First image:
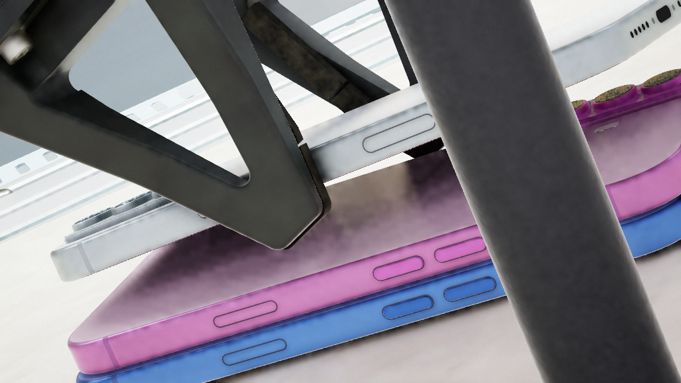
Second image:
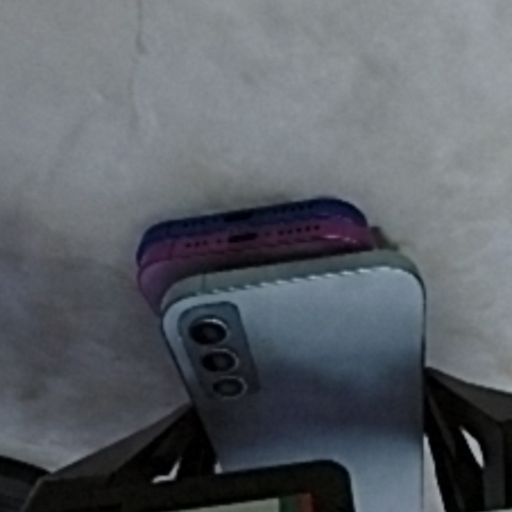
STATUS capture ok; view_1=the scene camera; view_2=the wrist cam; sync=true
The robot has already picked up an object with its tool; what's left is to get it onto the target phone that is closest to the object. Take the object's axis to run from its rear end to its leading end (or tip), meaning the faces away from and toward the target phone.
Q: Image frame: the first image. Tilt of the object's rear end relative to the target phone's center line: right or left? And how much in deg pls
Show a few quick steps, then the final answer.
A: Leading end at (378, 148)
10 mm back along its center line: (359, 106)
If it were straight, that would be at (360, 107)
The difference has a component of 0.7 px left
At about 4.52 px/mm, that's 0.7 / 4.52 = 0.2 mm
Its rear end leans asin(0.2 / 10) = 1° that way, so its leading end points right
So: 1° left

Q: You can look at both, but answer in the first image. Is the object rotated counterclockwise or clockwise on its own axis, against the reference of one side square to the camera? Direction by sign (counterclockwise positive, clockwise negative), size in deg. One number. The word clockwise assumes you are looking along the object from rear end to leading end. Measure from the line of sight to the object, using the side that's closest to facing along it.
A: -28

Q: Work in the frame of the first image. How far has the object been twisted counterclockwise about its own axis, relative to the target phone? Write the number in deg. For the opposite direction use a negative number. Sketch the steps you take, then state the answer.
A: Across its leading end, its midline runs from (121, 249) to (671, 31)
Matched to the target phone, that would run from (107, 257) to (679, 25)
So it's rolled about 6° clockwise
So: -6

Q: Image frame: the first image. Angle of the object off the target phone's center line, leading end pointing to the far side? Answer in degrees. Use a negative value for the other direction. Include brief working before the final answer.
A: Leading end at (378, 148)
10 mm back along its center line: (359, 106)
If it were straight, that would be at (360, 107)
The difference has a component of 1.3 px to the far side
At about 0.88 px/mm, that's 1.3 / 0.88 = 1.5 mm
Its rear end leans asin(1.5 / 10) = 9° that way, so its leading end points to the near side
So: -9

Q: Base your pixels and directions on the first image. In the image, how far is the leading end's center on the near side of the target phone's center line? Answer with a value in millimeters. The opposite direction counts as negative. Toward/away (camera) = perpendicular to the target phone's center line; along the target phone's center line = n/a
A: -5.2
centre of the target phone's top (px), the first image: (389, 205)
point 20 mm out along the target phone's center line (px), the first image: (354, 123)
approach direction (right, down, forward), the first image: [0.38, 0.90, 0.22]
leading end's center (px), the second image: (316, 420)
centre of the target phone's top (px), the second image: (302, 392)
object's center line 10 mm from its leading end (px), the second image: (319, 446)
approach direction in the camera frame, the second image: [0.04, -0.72, 0.69]
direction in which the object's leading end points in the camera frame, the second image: [-0.07, -0.65, 0.75]
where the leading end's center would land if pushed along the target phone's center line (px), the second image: (317, 391)
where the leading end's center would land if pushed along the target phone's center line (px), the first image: (398, 195)
